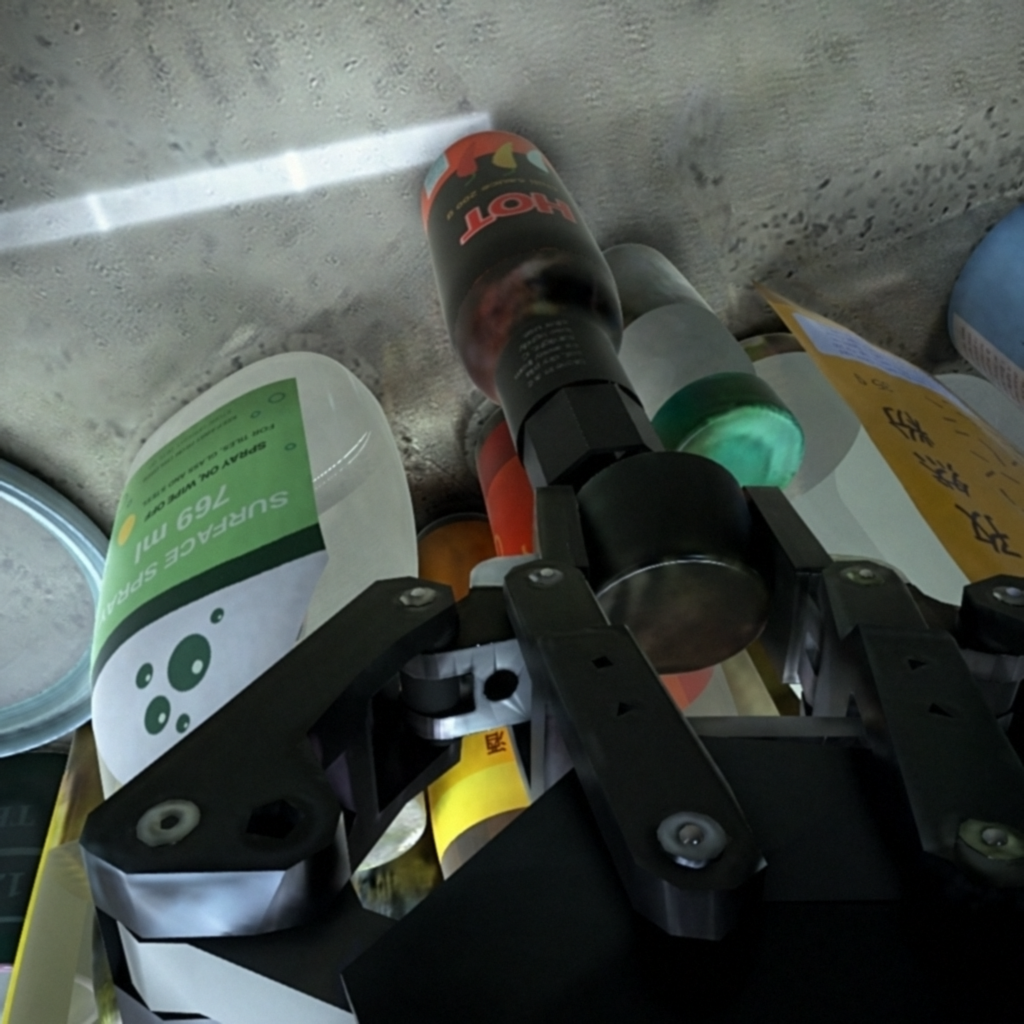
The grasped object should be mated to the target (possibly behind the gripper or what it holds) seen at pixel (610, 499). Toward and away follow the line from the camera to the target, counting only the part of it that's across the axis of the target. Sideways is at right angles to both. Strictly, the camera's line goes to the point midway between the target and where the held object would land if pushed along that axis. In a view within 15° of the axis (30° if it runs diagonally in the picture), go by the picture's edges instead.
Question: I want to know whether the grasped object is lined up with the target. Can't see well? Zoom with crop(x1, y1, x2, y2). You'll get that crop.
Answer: crop(430, 300, 820, 690)
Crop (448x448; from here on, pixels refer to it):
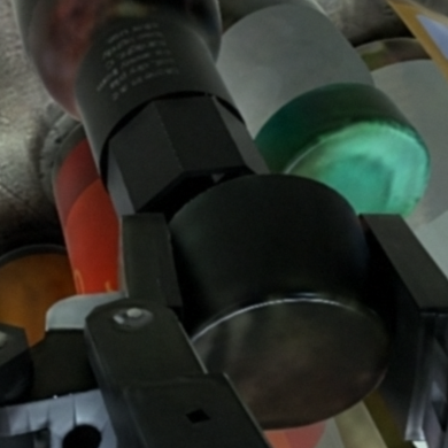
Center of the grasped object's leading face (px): (258, 249)
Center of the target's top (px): (206, 228)
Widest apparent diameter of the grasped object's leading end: 205 px
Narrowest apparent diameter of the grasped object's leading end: 142 px
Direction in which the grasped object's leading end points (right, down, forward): [-0.03, -0.70, 0.72]
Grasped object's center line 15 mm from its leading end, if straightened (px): (288, 312)
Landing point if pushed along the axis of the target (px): (239, 208)
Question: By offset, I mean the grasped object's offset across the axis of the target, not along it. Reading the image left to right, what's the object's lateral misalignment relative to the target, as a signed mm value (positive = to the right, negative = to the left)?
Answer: +7 mm
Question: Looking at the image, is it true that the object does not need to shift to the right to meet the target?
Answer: Yes
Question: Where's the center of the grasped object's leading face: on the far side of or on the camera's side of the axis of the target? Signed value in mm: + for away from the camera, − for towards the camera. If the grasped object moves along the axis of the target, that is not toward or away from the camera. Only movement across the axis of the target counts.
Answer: -1
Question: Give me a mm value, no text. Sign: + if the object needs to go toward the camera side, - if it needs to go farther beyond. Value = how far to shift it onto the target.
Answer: -1
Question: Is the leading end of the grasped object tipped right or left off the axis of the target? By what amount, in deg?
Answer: 10° right
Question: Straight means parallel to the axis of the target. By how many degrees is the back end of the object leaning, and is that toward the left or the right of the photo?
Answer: 10°, toward the left.
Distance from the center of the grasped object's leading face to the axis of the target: 7 mm
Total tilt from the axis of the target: 10°
